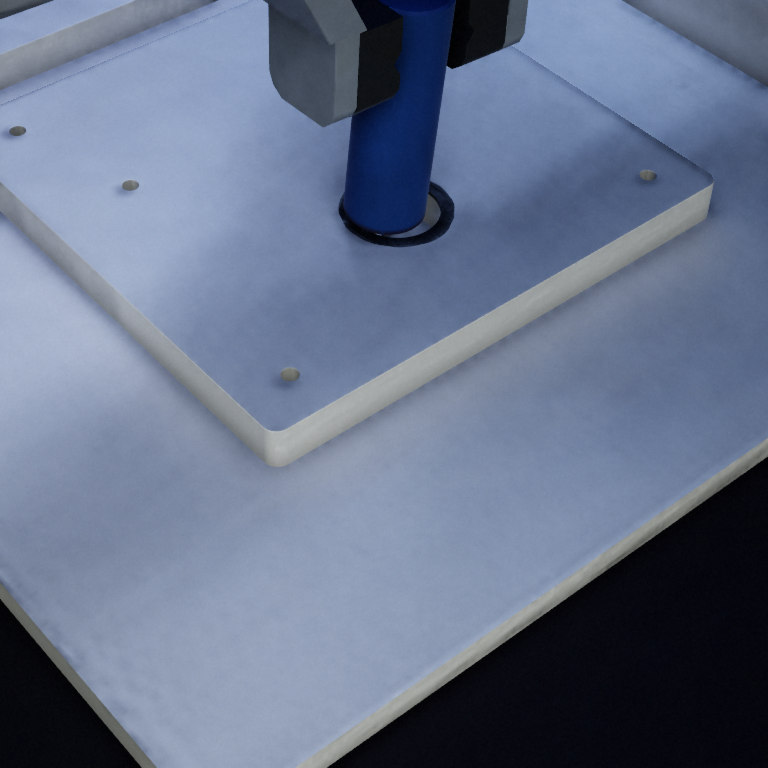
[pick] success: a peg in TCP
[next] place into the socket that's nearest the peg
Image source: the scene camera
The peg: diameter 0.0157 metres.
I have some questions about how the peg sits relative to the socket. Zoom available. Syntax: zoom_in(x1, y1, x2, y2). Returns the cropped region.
zoom_in(110, 0, 520, 410)
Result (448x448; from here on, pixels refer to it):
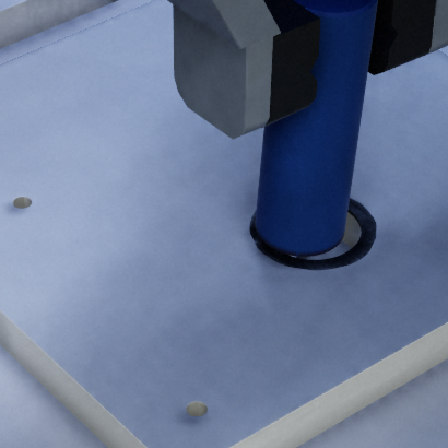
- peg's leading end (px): (299, 228)
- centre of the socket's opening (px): (313, 228)
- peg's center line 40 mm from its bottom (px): (322, 35)
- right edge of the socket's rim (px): (361, 230)
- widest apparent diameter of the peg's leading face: 90 px
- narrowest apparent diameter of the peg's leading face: 58 px
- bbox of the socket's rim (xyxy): [265, 198, 361, 259]
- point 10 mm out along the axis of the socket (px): (314, 183)
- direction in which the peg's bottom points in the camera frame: [-0.09, 0.68, 0.72]
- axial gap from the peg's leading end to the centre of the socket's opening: 3.5 mm
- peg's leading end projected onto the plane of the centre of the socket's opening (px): (299, 244)
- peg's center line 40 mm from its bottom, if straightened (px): (305, 30)
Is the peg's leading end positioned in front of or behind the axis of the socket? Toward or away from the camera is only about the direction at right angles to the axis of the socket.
in front
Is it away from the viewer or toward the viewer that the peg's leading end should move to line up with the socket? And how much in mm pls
away, 4.5 mm
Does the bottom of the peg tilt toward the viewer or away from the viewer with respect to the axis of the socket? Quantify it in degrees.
away, 2°
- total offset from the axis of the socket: 5.0 mm
